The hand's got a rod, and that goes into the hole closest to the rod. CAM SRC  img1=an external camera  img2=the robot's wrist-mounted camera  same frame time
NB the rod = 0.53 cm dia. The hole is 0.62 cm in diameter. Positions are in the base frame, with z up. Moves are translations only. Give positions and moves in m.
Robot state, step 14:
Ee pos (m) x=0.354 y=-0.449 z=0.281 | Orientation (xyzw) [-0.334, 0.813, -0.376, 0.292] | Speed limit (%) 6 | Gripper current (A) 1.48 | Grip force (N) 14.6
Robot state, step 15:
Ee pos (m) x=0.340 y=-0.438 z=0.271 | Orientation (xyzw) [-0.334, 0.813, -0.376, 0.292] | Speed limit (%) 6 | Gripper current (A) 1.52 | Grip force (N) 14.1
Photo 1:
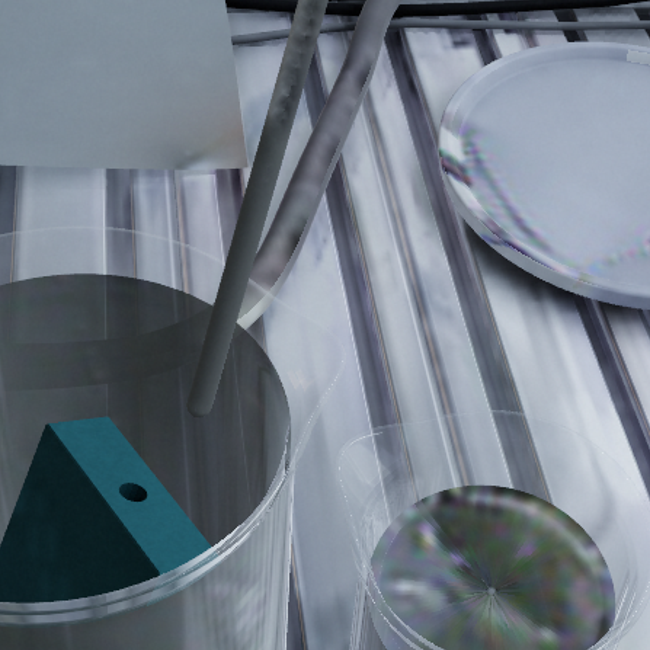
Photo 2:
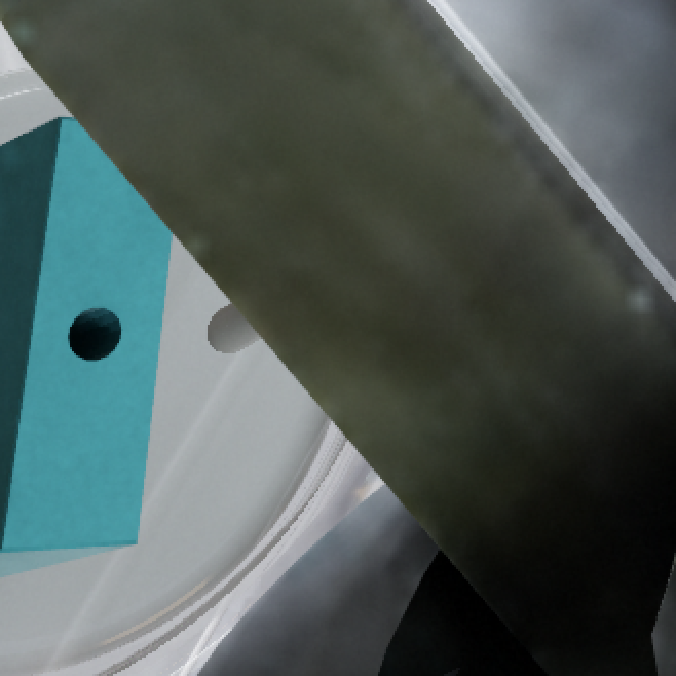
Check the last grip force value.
14.1 N

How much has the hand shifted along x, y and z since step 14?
x=-0.014 y=0.011 z=-0.010
